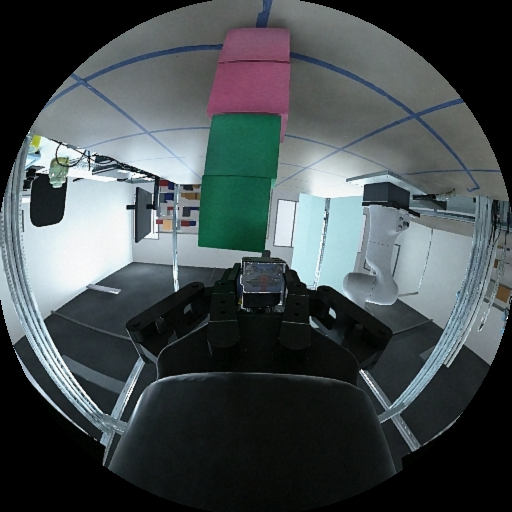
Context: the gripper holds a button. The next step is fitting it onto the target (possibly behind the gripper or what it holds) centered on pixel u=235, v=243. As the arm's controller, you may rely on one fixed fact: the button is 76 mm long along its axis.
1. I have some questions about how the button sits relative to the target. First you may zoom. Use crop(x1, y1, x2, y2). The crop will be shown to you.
crop(150, 160, 350, 360)
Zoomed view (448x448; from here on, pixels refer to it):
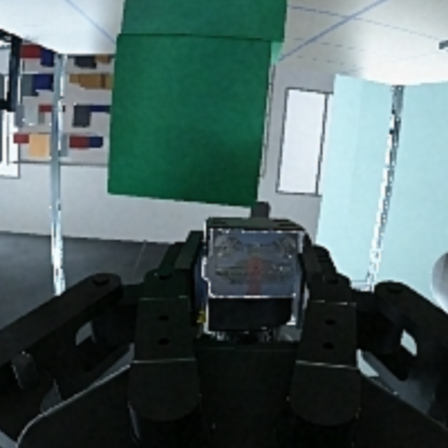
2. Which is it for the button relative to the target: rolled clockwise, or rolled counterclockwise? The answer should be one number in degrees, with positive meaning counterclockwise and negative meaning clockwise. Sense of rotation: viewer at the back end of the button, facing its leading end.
-8.4
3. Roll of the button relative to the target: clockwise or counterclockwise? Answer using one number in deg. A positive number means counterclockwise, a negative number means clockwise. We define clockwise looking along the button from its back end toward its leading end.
-8.4
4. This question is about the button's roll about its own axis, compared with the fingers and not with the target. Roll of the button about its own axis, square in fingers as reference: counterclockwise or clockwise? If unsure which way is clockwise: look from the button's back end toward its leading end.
clockwise
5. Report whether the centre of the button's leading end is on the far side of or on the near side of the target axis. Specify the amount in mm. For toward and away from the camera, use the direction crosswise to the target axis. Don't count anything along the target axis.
Can't tell exactly from this view: somewhere between 7.0 mm to the near side and 11.0 mm to the far side. A closer look or another angle would help.
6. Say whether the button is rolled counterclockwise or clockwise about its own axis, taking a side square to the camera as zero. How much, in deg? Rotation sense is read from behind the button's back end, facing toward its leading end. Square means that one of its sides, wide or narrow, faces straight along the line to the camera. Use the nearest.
clockwise, 7.8°
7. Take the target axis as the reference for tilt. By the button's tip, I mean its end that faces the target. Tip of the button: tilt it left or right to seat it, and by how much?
Right by 2.7°
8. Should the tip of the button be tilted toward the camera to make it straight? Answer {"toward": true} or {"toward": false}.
{"toward": true}
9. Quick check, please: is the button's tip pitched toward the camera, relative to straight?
No
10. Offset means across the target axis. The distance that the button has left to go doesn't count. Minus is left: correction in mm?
-22.8 mm
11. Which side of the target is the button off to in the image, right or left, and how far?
Right, 22.8 mm
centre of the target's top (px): (192, 187)
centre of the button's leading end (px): (252, 222)
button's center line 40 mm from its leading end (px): (248, 324)
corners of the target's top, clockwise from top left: (105, 194), (148, 173), (258, 183), (257, 209)
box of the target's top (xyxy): [105, 173, 258, 209]
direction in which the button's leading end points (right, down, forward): [0.04, -0.99, -0.12]
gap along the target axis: 10.6 mm
